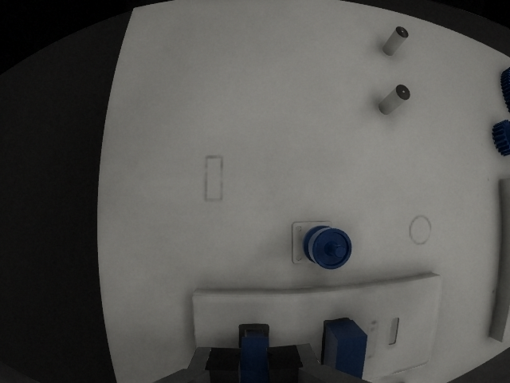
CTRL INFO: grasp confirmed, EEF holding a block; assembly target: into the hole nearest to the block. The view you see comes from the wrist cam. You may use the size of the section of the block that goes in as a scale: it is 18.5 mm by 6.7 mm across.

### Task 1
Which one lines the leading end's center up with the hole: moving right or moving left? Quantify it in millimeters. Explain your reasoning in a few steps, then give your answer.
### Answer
Leading end at (255, 351), hole at (254, 349)
Gap along the axis ≈ 3.1 mm
Pushed straight in, it lands at (255, 348)
Its miss has a component of 0.9 px right
Scale that way ≈ 2.39 px/mm
Offset = 0.9 / 2.39 = 0.4 mm
Answer: 0.4 mm left
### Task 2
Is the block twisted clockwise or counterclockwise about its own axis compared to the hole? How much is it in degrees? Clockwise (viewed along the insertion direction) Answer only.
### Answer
1° clockwise
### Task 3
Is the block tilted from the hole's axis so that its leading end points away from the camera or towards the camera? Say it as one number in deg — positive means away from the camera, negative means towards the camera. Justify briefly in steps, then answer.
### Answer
If it were straight, the block would be seen about 30° from end-on
It's seen about 24° from end-on
Its back end leans 30 - 24 = 6° towards the camera, so its leading end points away from the camera
Answer: 6
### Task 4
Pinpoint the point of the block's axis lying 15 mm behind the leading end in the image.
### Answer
(254, 368)
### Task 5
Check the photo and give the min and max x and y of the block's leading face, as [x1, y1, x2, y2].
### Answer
[246, 331, 263, 370]
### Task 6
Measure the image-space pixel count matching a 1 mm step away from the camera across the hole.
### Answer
2.0
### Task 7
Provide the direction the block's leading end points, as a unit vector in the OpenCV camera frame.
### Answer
[0.00, 0.20, 0.98]
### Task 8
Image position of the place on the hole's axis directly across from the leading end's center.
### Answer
(254, 352)
